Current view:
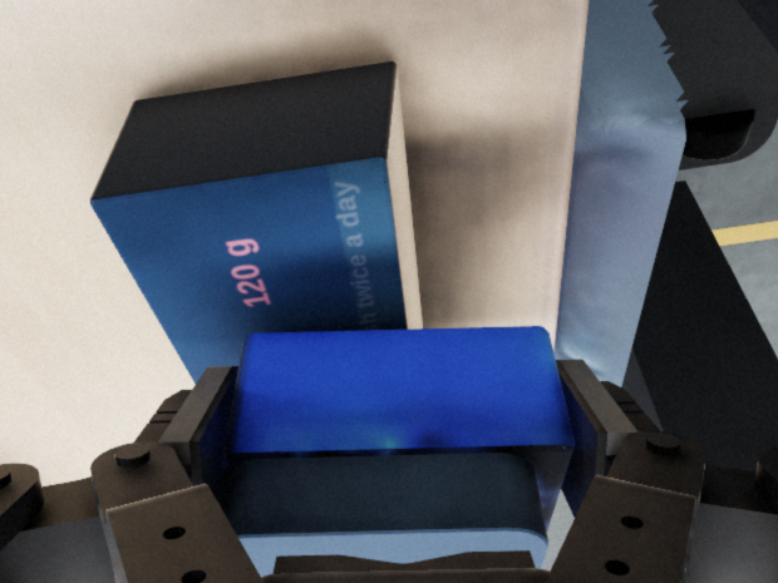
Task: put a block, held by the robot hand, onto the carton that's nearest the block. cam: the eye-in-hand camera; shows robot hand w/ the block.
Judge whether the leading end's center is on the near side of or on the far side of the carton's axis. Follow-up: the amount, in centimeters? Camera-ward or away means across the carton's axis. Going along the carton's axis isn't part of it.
1.35 cm to the near side
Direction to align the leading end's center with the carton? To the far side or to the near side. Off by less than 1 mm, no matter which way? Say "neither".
far side
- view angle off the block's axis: 55 degrees
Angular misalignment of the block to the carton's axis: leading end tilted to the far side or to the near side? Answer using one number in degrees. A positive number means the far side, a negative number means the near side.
5
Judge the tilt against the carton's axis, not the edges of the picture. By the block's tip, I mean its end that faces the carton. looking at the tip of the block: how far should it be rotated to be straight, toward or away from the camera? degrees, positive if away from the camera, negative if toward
-5°
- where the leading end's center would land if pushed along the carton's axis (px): (390, 378)
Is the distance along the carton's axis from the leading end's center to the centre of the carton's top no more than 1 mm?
no
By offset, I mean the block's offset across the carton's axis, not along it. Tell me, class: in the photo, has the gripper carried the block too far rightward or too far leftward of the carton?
It has carried it too far rightward.
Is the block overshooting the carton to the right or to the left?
right
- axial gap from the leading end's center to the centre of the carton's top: 1.04 cm
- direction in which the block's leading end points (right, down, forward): [-0.02, -0.71, 0.70]
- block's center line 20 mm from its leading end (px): (396, 490)
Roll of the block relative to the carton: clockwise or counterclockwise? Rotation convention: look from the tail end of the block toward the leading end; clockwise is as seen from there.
clockwise
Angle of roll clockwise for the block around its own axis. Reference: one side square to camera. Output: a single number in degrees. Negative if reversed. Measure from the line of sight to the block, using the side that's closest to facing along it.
0
